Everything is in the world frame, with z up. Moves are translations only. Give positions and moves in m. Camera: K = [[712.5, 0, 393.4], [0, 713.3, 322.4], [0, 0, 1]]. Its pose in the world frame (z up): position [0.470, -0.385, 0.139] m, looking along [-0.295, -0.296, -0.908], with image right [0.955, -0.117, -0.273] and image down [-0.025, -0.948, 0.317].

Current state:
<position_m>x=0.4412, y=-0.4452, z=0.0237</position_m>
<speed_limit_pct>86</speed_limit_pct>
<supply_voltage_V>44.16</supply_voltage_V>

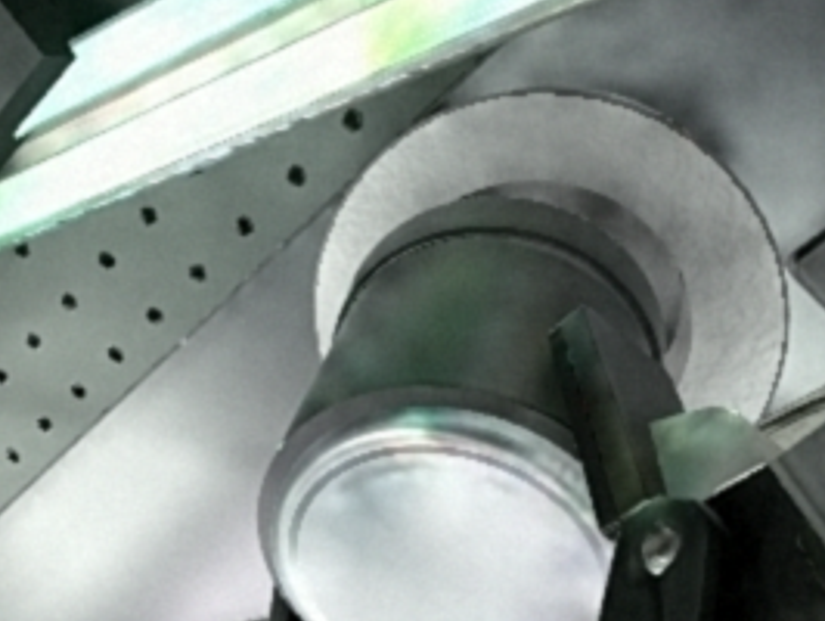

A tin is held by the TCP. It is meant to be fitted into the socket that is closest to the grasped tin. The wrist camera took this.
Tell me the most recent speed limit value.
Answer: 86%
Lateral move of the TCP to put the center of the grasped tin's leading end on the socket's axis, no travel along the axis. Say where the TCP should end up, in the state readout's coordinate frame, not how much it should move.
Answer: x=0.4470, y=-0.4476, z=0.0237
